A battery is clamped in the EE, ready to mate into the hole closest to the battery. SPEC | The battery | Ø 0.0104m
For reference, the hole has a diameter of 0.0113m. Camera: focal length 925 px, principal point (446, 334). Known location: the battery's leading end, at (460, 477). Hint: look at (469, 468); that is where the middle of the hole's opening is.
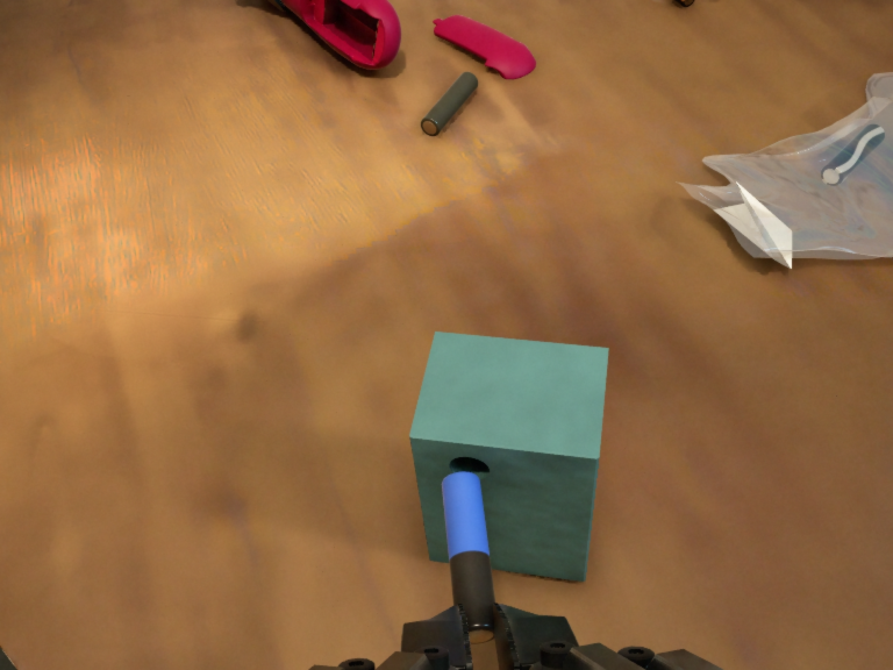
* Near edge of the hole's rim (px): (471, 457)
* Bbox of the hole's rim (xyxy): [449, 456, 489, 479]
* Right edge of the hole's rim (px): (489, 472)
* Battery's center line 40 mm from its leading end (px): (476, 619)
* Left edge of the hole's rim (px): (449, 464)
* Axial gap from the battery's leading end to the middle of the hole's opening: 5.0 mm
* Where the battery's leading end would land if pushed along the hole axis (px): (463, 462)
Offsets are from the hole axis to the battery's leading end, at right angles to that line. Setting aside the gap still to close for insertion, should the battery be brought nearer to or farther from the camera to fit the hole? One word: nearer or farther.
farther
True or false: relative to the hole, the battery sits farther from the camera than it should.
False
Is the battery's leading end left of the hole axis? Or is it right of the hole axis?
Left
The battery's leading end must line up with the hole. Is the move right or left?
Right
